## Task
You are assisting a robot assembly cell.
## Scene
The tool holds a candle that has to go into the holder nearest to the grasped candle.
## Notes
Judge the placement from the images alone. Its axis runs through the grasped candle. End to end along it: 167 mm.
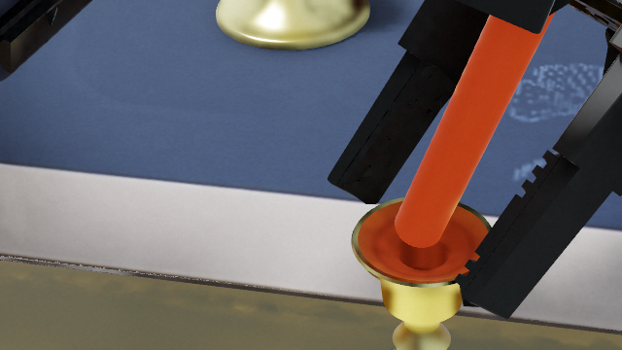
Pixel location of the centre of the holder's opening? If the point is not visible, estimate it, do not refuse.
(423, 237)
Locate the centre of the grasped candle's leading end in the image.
(416, 230)
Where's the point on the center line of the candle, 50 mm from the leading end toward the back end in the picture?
(486, 87)
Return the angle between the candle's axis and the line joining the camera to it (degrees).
41 deg
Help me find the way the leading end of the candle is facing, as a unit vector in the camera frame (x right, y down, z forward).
[-0.23, 0.62, 0.75]
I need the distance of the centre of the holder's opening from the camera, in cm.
30.6 cm
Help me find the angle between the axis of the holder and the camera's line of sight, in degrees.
52 deg
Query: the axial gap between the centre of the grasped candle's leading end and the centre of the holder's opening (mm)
5 mm
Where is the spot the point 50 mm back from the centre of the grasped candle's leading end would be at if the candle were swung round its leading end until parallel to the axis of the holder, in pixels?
(419, 45)
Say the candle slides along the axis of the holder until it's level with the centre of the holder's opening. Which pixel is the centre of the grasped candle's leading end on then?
(416, 246)
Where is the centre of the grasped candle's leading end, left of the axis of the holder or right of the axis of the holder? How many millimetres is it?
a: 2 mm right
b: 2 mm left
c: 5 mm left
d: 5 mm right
b
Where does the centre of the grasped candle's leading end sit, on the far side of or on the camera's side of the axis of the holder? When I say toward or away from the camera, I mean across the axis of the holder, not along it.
camera's side
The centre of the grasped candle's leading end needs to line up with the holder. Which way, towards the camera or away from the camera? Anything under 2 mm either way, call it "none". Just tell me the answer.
away
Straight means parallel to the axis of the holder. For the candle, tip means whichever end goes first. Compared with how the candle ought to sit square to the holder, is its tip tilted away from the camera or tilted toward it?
Away from the camera
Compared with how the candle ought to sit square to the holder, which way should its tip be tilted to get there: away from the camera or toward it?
Toward it
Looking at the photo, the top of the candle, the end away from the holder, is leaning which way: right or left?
right
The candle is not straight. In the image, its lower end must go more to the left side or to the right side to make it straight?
right
